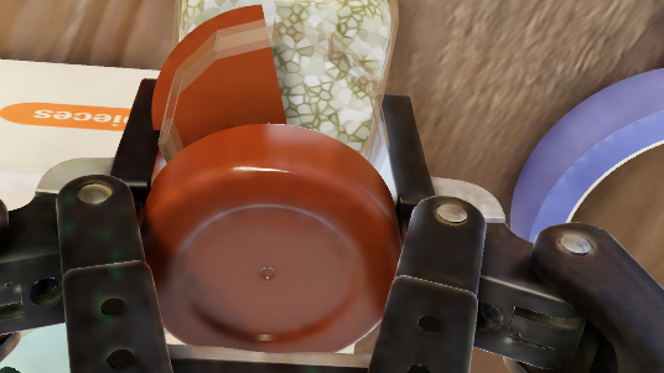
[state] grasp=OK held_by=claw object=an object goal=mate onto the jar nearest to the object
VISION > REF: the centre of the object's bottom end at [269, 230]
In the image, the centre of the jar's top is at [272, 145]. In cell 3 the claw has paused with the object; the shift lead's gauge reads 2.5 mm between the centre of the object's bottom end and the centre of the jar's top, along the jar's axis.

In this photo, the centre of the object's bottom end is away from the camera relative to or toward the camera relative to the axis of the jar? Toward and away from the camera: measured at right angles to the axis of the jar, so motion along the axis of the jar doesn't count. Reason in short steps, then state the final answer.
Leading end at [269, 230], jar at [272, 145]
Gap along the axis ≈ 2.5 mm
Pushed straight on, it lands at [270, 222]
Its miss has a component of 76.2 px away from the camera
Scale that way ≈ 4.88 px/mm
Offset = 76.2 / 4.88 = 15.6 mm
So: away
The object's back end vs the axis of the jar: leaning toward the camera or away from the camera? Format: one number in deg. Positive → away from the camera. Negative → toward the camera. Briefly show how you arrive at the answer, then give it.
If it were straight, the object would be seen about 35° from end-on
It's seen about 39° from end-on
Its back end leans 39 - 35 = 4° away from the camera, so its leading end points toward the camera
So: +4
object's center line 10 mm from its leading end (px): [267, 268]
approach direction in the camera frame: [0.01, -0.50, 0.87]
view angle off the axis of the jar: 30 degrees
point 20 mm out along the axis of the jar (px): [269, 212]
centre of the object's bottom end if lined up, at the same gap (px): [272, 153]
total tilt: 4 degrees
